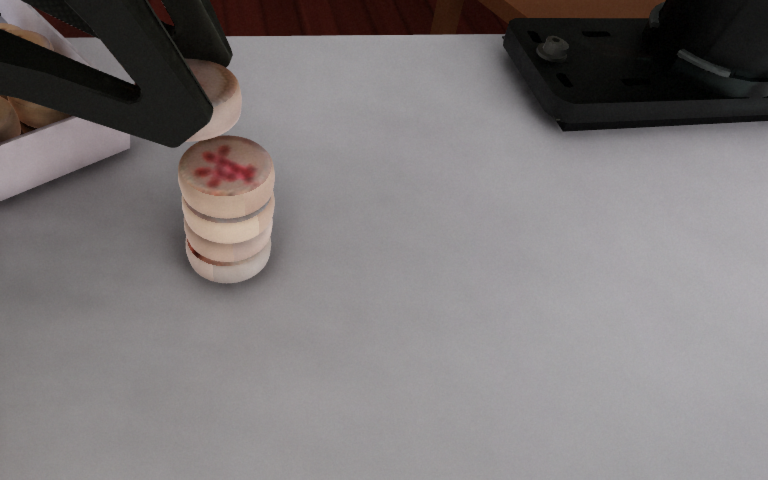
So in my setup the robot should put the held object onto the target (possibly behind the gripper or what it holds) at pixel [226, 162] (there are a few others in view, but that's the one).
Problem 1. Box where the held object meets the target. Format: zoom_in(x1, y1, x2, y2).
zoom_in(70, 20, 300, 250)
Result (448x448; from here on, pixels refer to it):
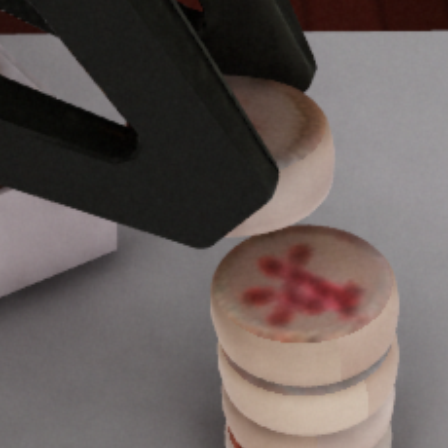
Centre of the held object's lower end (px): (236, 184)
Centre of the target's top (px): (304, 277)
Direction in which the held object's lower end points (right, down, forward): [-0.11, 0.69, 0.72]
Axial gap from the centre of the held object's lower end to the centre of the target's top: 12.4 mm
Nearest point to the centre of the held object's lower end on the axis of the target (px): (298, 209)
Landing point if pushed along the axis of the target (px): (245, 253)
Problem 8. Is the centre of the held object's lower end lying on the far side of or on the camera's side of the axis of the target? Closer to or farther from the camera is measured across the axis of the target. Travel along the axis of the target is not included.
Far side
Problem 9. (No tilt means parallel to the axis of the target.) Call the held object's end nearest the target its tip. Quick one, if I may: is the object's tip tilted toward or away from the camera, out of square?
Toward
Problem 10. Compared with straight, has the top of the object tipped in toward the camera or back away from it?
It has tipped 3 degrees back away from the camera.
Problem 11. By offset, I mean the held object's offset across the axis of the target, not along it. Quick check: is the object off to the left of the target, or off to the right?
It's off to the left.
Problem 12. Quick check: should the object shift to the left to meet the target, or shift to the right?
It should shift to the right.
